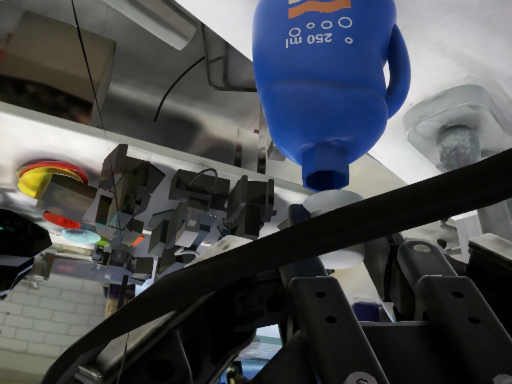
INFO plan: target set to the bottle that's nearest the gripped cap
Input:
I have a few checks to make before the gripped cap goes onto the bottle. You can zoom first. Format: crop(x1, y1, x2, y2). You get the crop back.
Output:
crop(260, 150, 430, 320)
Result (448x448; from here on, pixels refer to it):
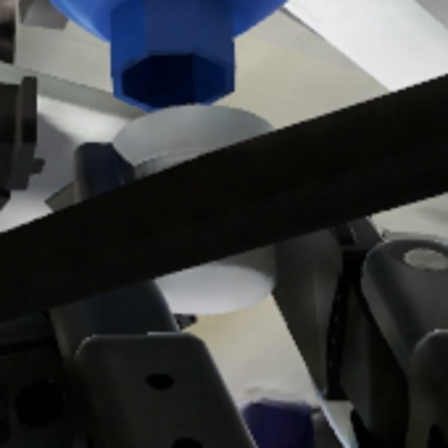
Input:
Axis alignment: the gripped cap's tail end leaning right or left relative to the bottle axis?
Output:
right
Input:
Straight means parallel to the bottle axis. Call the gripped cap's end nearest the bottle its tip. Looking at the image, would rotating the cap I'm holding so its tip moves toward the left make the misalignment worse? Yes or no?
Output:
Yes
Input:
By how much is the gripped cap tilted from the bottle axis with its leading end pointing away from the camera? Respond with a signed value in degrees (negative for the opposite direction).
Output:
1
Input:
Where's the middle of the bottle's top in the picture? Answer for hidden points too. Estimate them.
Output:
(173, 82)
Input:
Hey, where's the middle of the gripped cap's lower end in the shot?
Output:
(193, 144)
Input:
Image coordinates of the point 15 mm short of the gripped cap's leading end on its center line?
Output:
(202, 236)
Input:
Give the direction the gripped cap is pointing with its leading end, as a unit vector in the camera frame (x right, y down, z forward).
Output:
[0.01, -0.86, 0.51]
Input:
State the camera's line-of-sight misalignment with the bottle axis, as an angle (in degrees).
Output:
59
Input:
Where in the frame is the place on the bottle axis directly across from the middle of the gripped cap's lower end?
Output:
(176, 139)
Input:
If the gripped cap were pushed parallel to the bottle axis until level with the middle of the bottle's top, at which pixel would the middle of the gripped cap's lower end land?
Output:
(190, 87)
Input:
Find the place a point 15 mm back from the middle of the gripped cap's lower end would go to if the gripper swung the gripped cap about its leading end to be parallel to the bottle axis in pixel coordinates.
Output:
(199, 237)
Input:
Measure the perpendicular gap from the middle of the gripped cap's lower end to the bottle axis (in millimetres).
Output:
3.2
